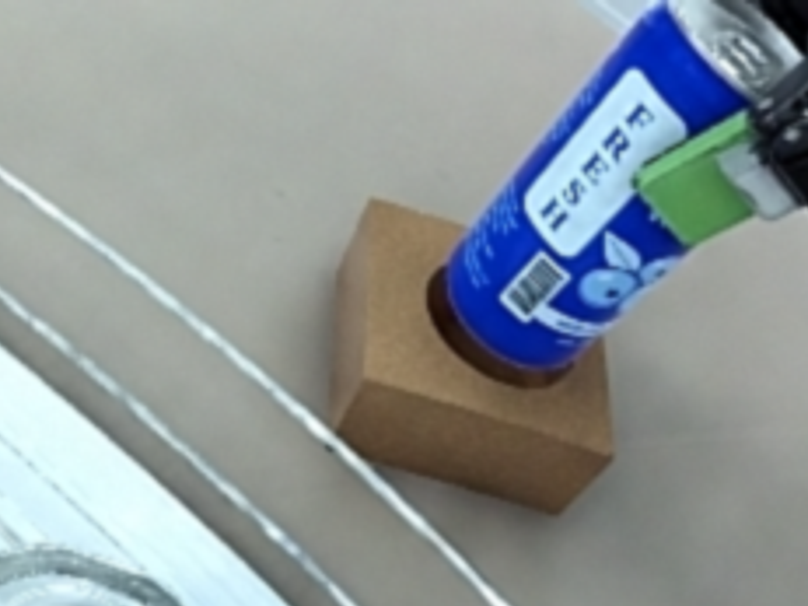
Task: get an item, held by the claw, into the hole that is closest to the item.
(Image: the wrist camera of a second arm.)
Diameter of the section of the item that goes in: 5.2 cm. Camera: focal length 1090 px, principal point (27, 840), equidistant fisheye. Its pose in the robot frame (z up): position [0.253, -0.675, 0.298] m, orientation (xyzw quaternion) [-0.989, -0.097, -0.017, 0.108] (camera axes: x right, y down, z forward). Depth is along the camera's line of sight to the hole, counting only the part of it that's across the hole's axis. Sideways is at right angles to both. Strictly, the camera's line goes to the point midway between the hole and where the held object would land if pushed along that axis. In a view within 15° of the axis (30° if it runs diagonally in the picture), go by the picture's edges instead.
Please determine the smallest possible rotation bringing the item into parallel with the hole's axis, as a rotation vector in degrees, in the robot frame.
[-2, -6, 0]
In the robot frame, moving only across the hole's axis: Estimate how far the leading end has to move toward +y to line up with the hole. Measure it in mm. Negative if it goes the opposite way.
2.2
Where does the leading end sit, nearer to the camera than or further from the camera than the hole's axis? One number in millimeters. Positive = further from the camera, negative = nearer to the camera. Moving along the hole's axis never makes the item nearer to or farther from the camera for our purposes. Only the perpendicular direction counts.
-2.6
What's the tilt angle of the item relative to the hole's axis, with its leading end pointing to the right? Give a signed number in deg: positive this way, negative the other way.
-6
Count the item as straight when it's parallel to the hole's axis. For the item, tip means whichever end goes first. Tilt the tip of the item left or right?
Right
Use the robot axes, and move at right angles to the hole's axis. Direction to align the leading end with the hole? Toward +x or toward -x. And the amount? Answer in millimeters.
1.5 mm +x
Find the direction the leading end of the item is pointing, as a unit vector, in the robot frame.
[-0.11, 0.04, -0.99]
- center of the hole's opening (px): (502, 321)
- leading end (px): (508, 309)
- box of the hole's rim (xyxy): [425, 259, 574, 388]
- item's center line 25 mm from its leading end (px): (547, 267)
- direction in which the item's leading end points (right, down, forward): [-0.15, 0.15, 0.98]
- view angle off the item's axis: 50 degrees
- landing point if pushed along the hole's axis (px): (498, 324)
